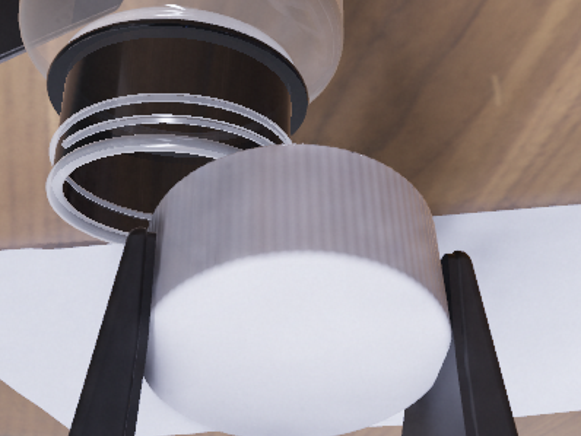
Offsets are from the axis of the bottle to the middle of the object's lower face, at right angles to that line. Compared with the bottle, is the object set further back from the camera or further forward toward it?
Further forward
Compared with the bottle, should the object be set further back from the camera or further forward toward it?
Further back
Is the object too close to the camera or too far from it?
Too close
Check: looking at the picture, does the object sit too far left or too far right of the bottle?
Too far right
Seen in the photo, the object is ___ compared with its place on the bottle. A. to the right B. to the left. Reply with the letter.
A
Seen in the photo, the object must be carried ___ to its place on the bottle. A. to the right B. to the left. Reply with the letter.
B
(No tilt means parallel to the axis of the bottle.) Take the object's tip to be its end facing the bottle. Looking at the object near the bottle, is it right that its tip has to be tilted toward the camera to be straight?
Yes
